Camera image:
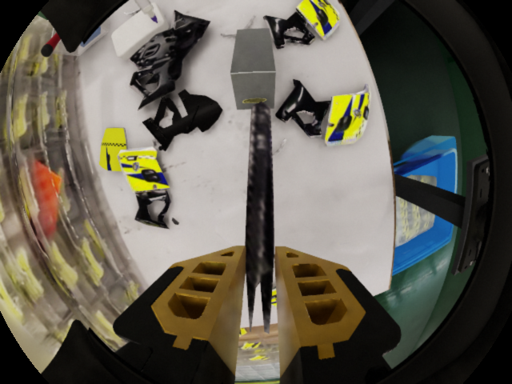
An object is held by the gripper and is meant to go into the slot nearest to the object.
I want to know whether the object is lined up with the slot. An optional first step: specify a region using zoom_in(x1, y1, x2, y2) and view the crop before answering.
zoom_in(210, 90, 310, 190)
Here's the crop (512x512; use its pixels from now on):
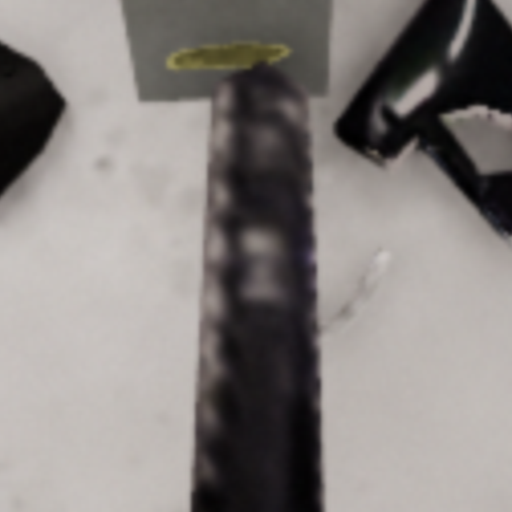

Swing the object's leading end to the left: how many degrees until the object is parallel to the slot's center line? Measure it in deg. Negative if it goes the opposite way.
1

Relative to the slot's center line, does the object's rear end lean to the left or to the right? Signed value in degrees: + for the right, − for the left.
-1

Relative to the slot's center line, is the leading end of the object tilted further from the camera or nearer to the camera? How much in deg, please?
11° nearer

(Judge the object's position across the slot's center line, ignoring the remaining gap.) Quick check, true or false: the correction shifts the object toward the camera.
False

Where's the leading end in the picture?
(256, 61)

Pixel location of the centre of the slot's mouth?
(228, 55)

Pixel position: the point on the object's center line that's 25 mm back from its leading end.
(257, 249)

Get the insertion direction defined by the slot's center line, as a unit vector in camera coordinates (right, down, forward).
[-0.01, -0.94, 0.33]

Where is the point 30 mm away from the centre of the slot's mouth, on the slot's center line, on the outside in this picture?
(229, 250)

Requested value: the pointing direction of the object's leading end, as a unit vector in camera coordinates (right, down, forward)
[0.00, -0.99, 0.15]

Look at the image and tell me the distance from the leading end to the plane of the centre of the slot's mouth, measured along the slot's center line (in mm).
3.9

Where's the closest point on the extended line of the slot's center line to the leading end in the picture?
(228, 77)

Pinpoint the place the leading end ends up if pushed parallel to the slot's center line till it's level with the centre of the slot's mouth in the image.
(256, 40)
